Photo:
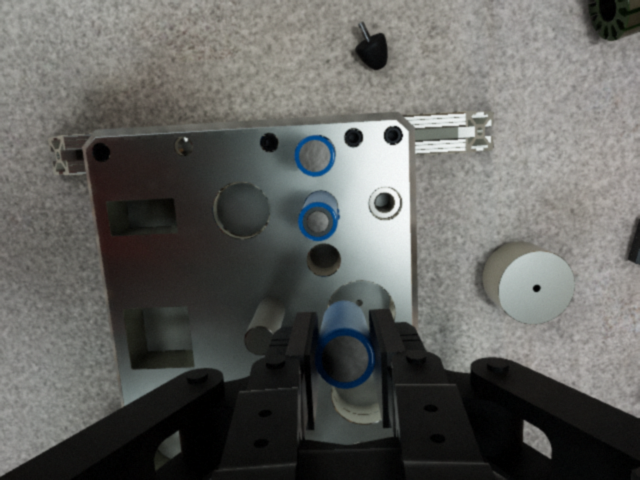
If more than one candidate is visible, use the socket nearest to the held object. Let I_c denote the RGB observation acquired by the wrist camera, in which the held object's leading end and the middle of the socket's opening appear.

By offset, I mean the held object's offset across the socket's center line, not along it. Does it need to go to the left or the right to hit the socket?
left
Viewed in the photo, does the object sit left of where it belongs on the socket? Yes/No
No
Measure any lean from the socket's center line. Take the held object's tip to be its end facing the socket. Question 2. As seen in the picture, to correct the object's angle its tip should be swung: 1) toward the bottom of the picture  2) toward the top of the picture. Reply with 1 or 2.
2
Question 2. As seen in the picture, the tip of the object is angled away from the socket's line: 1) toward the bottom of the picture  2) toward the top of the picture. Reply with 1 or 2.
1
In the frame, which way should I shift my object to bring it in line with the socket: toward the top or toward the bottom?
top
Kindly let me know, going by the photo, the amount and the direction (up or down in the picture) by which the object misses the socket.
Down, 10.7 mm
